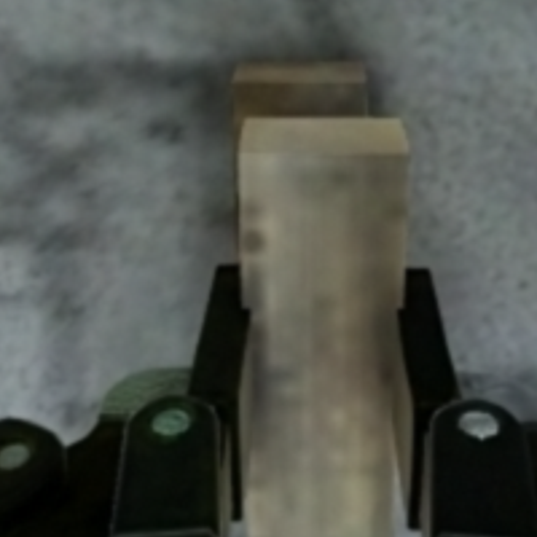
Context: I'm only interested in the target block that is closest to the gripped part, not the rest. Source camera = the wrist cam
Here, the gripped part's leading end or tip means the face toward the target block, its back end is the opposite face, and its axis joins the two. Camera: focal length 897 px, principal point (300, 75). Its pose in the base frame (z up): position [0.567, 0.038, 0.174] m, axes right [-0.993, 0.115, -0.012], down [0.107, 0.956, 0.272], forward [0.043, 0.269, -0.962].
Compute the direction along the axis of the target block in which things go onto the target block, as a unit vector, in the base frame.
[0.00, 0.00, -1.00]
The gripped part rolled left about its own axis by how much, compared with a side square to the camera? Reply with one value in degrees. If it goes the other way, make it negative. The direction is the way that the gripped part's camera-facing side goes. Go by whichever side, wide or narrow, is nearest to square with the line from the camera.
-1.2
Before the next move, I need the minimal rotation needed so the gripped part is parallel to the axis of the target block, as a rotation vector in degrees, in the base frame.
[3, 0, 0]
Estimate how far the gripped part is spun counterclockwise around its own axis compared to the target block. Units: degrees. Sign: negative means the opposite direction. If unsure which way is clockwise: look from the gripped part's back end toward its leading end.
-0.9
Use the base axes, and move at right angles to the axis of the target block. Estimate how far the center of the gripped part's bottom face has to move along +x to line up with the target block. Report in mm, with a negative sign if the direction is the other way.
+3.6
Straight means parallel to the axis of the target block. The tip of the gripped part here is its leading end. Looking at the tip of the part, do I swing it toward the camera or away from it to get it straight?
Away
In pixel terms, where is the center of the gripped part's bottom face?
(321, 317)
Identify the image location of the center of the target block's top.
(301, 266)
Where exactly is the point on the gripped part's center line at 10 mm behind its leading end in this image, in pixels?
(321, 352)
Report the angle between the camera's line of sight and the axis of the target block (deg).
27.8 degrees
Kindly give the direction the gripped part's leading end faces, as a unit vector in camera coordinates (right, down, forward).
[0.01, -0.32, 0.95]
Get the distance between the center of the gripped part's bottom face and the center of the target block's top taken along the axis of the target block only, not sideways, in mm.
19.6 mm
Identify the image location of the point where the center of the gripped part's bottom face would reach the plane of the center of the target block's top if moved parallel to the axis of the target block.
(320, 264)
